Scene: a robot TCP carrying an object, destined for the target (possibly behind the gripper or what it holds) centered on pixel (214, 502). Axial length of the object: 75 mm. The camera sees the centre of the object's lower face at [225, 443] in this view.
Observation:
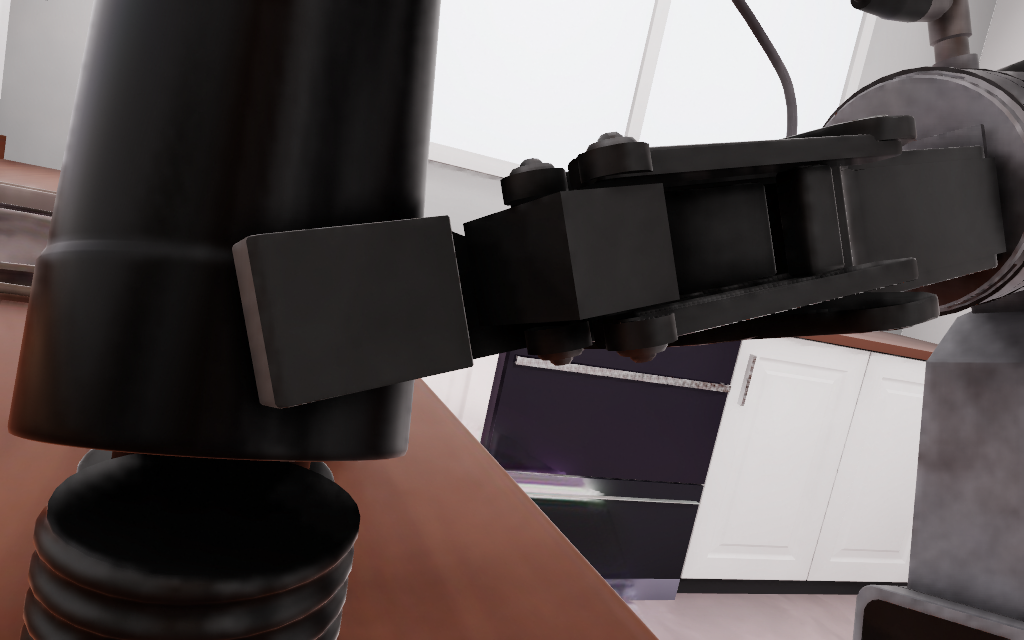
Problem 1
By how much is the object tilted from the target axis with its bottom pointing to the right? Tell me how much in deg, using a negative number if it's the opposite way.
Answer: 2
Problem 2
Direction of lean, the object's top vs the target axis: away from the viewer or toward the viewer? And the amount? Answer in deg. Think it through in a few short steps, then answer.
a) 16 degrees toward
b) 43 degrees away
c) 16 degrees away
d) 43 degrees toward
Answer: If it were straight, the object would be seen about 70° from end-on
It's seen about 86° from end-on
Its top leans 86 - 70 = 16° away from the viewer, so its bottom points toward the viewer
So: c
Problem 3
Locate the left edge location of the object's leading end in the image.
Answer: [13, 431]
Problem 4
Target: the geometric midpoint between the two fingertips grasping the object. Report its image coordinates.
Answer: [229, 328]
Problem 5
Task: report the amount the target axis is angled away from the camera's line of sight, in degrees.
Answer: 66 degrees
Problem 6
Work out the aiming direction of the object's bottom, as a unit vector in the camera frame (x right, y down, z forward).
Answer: [-0.08, 0.99, -0.13]
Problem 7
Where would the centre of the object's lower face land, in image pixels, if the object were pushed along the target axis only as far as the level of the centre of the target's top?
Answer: [215, 502]
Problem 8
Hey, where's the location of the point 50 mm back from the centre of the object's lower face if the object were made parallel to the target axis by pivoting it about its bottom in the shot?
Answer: [296, 15]
